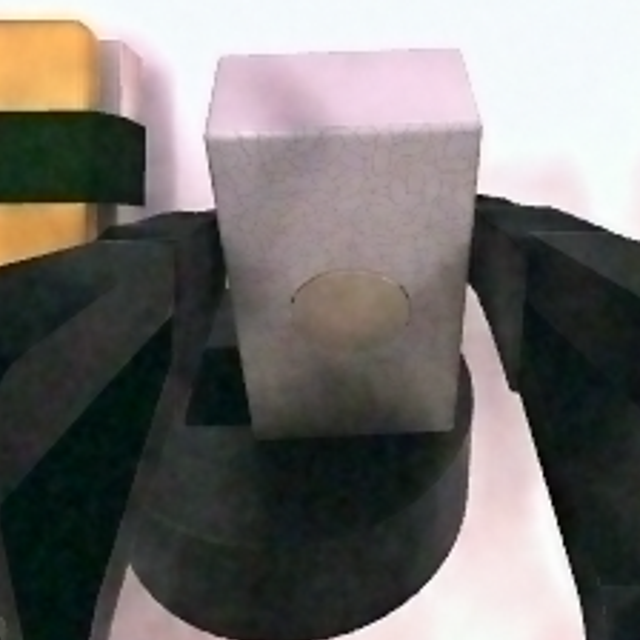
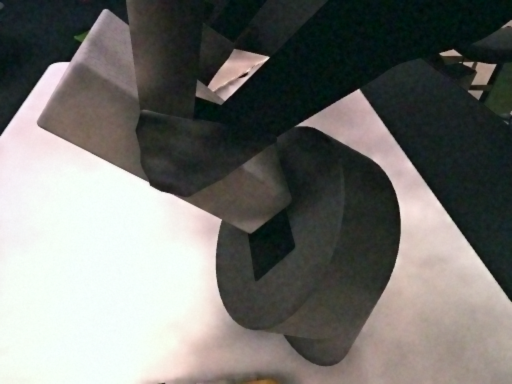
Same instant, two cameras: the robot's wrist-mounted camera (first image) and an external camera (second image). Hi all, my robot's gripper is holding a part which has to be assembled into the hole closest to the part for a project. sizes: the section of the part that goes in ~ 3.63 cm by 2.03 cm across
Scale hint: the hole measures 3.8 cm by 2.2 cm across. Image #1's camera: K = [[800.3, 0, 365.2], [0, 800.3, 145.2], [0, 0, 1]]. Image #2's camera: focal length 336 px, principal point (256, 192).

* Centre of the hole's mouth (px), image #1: (288, 382)
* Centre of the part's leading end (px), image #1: (352, 390)
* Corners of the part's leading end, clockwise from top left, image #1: (260, 352), (440, 343), (454, 433), (253, 443)
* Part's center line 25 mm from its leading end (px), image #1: (349, 302)
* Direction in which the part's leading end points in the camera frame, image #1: [0.01, 0.79, 0.61]
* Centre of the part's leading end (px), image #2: (262, 183)
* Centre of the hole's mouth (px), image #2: (265, 220)
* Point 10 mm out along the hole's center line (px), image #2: (241, 212)
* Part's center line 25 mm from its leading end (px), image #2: (210, 149)
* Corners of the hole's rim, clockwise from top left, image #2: (274, 165), (295, 247), (255, 283), (242, 201)
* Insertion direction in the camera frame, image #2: [0.82, 0.32, 0.48]
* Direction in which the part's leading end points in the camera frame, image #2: [0.70, 0.43, 0.57]
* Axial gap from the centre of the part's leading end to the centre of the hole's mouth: 2.9 mm
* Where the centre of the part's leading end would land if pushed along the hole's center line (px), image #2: (268, 185)
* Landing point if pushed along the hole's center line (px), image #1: (352, 401)
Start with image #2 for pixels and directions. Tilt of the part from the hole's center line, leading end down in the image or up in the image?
Down
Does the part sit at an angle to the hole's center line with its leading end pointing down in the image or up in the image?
Down
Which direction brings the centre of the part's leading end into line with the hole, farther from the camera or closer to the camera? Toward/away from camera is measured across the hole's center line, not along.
Closer
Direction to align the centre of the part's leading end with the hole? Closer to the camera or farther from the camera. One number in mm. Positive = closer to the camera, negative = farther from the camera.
6.3
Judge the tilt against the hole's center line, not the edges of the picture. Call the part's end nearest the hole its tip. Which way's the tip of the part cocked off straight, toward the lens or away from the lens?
Away
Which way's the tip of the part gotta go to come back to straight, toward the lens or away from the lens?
Toward
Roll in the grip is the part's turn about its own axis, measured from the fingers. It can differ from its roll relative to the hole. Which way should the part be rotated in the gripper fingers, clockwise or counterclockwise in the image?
Clockwise
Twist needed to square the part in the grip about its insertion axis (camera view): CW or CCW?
CW
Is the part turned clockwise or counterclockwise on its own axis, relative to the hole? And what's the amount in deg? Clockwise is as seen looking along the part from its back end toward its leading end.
2° counterclockwise
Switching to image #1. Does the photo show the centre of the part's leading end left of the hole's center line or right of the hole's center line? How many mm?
12.3 mm right
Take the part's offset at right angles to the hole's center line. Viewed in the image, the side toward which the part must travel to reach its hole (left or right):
Left
